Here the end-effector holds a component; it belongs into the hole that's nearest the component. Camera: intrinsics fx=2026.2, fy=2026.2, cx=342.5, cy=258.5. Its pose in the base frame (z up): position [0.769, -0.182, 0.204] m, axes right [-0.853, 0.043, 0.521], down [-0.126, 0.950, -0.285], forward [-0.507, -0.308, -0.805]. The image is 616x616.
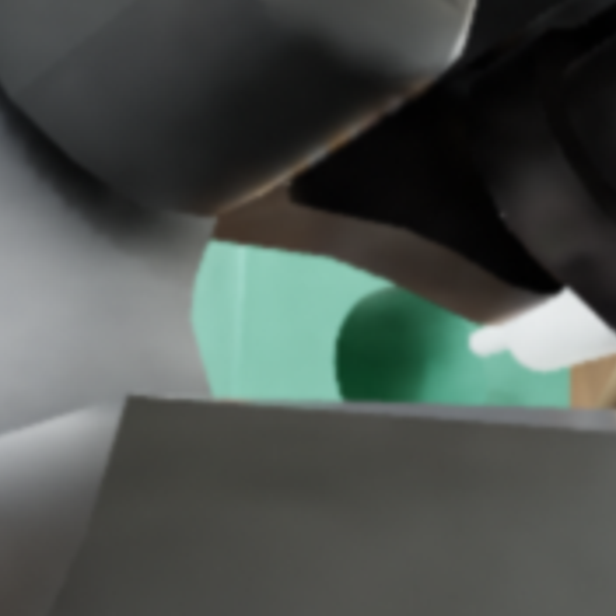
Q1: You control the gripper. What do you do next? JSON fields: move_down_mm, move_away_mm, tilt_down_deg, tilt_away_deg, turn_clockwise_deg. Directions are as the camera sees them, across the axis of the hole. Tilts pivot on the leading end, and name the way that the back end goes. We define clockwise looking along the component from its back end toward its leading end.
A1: {"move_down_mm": 0.0, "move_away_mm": -3.9, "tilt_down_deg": -4, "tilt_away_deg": 3, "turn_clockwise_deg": 0}

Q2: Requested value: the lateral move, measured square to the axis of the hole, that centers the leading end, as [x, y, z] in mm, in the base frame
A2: [3.6, 1.7, 0.0]

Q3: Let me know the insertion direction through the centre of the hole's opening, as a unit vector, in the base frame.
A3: [0.00, 0.00, -1.00]

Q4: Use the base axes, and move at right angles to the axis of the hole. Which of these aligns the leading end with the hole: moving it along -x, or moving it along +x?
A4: +x

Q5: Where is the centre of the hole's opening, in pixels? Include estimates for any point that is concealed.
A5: [411, 373]

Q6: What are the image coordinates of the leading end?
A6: [474, 345]

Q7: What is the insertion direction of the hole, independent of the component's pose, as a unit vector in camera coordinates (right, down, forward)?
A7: [-0.52, 0.28, 0.80]

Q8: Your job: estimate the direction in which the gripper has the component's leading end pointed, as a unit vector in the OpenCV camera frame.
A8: [-0.51, 0.21, 0.83]

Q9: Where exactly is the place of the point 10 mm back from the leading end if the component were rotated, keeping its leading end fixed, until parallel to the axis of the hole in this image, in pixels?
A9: [539, 316]

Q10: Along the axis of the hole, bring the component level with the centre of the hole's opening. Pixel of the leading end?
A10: [442, 359]
